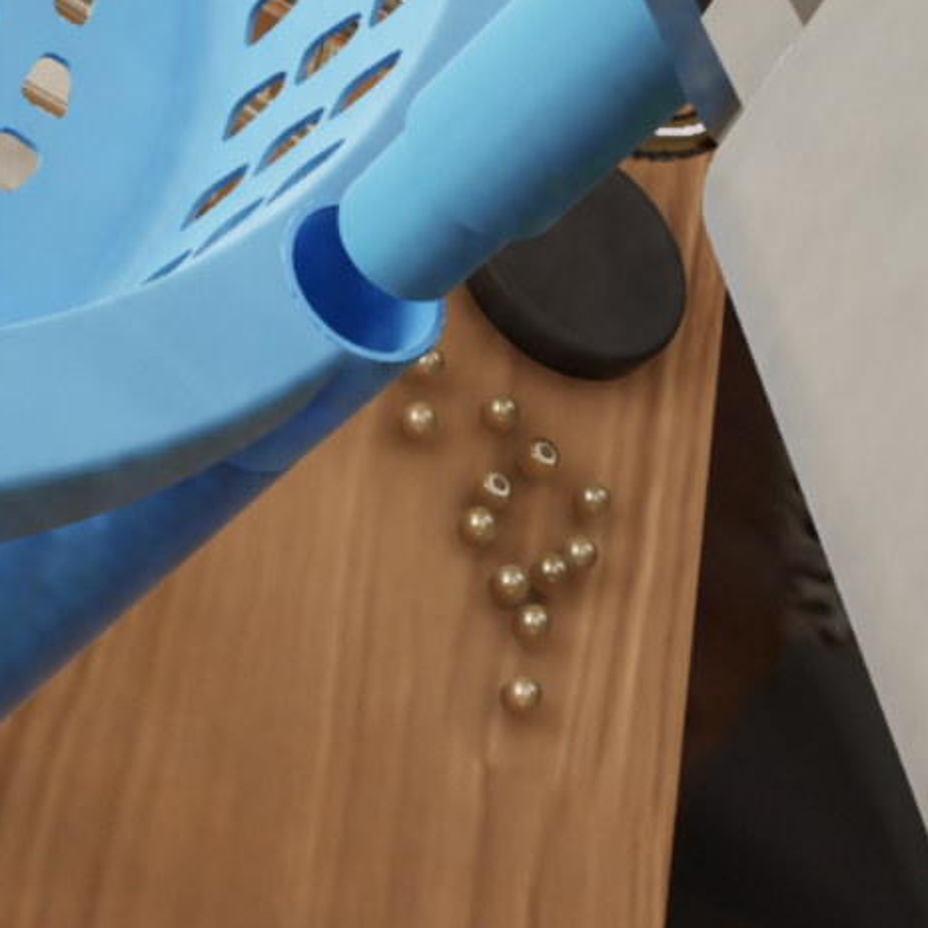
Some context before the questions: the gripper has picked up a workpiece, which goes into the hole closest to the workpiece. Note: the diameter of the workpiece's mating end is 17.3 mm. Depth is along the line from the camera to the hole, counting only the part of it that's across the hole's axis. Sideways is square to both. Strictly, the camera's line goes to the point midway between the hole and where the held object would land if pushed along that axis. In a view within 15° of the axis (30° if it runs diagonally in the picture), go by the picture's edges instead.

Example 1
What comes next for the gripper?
Move the workpiece 1.9 mm to the near side. Then slide it straight in.
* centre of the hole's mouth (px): [365, 278]
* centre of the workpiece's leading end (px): [398, 241]
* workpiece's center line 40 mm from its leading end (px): [590, 59]
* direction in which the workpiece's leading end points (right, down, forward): [-0.57, 0.46, 0.68]
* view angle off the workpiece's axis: 46.2°
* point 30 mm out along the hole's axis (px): [504, 148]
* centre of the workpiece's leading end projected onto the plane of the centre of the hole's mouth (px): [370, 267]
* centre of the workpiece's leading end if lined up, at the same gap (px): [393, 252]
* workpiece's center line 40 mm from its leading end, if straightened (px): [591, 60]
